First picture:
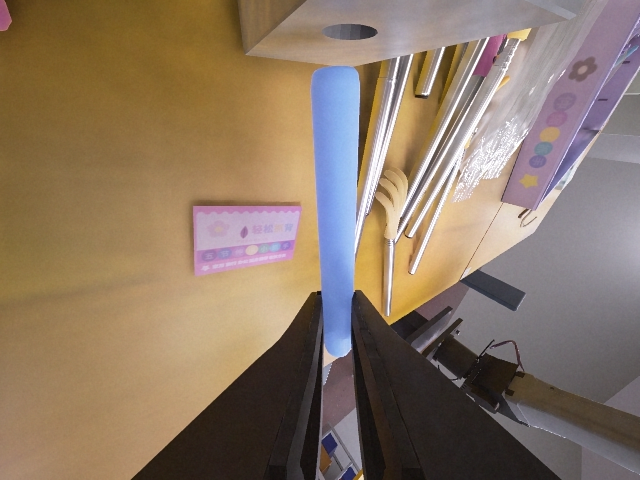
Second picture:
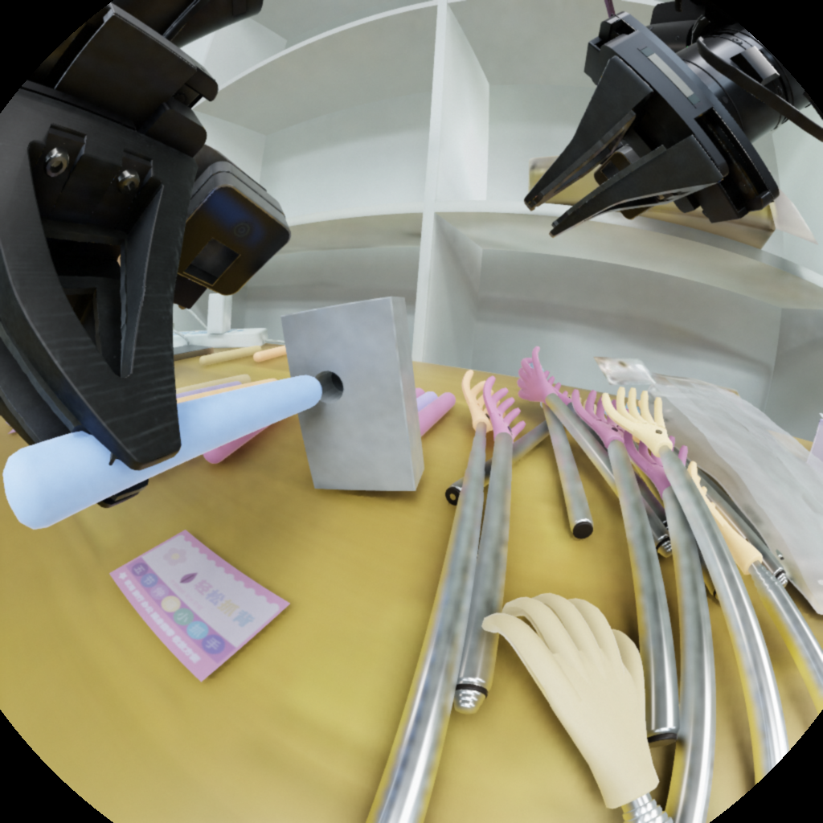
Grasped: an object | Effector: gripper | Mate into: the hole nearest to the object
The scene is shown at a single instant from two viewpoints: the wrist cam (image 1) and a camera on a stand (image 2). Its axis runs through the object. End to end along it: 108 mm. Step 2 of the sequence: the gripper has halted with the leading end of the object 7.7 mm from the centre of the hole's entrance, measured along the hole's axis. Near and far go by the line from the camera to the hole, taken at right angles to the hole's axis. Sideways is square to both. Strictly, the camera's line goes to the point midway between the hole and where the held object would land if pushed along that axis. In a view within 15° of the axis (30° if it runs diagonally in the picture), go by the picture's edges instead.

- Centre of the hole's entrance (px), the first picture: [349, 32]
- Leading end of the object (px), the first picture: [334, 71]
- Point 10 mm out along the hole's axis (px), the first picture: [345, 83]
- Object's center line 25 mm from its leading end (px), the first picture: [335, 173]
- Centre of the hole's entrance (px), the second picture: [327, 387]
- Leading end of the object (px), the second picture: [309, 390]
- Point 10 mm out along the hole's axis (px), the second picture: [316, 393]
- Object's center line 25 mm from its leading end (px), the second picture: [274, 401]
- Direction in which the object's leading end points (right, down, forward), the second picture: [0.19, -0.19, 0.96]
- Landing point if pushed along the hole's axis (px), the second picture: [318, 385]
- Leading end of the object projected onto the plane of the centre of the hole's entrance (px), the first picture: [336, 28]
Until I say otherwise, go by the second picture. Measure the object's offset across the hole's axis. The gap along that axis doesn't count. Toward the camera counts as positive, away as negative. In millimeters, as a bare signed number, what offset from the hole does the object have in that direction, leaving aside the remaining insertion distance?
-3.5
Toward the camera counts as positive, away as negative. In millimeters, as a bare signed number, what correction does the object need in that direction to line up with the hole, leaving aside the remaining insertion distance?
3.5
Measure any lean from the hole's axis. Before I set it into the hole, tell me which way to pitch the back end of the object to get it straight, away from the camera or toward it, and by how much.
Away from the camera by 3.9°
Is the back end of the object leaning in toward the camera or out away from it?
toward
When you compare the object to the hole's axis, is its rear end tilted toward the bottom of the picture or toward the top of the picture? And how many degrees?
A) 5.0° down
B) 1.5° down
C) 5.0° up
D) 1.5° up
C
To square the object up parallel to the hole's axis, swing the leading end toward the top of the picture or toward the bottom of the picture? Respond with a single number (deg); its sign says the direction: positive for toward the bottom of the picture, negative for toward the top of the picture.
-5.0
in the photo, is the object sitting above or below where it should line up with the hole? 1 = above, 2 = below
1
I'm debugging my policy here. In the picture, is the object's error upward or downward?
Upward
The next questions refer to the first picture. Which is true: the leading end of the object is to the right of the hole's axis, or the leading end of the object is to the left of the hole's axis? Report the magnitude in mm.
3.0 mm left
